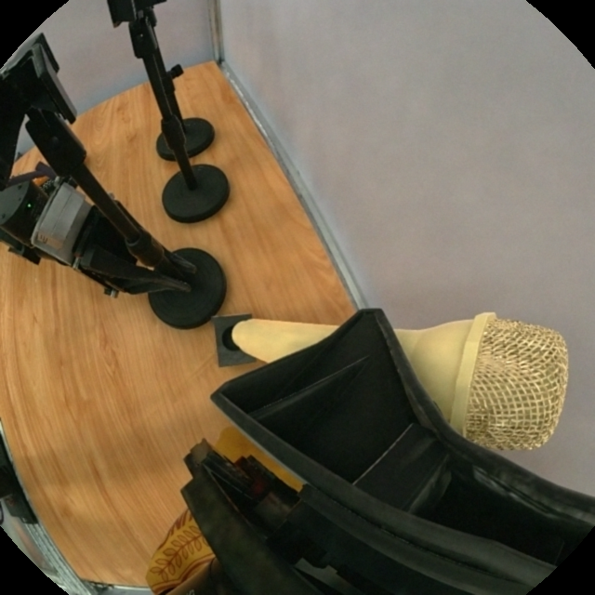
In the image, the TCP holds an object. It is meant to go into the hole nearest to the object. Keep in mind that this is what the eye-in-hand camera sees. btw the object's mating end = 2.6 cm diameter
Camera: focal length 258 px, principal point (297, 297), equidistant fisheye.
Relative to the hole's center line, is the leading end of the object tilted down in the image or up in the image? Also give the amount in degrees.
0°
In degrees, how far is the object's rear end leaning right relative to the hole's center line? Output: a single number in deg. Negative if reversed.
10
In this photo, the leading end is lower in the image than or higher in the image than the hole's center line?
higher
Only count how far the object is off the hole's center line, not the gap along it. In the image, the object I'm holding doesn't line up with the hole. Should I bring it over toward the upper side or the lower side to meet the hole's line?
lower
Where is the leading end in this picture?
(244, 334)
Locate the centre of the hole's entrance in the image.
(234, 338)
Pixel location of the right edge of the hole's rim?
(247, 338)
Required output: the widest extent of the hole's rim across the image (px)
26 px
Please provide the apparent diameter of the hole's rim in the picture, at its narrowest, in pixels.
25 px
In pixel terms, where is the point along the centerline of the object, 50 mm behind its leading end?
(269, 340)
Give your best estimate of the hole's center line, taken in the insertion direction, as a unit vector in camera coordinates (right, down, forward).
[-0.42, 0.03, 0.91]
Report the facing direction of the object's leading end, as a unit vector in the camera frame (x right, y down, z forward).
[-0.57, 0.02, 0.82]
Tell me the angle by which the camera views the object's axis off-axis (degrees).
24°
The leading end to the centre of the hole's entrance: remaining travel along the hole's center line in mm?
Hard to tell from nearly end-on: probably 22 to 51 mm. A side view would settle it.
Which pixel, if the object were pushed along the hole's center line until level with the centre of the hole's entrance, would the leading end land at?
(237, 331)
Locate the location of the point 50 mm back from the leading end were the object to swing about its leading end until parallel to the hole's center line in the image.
(258, 341)
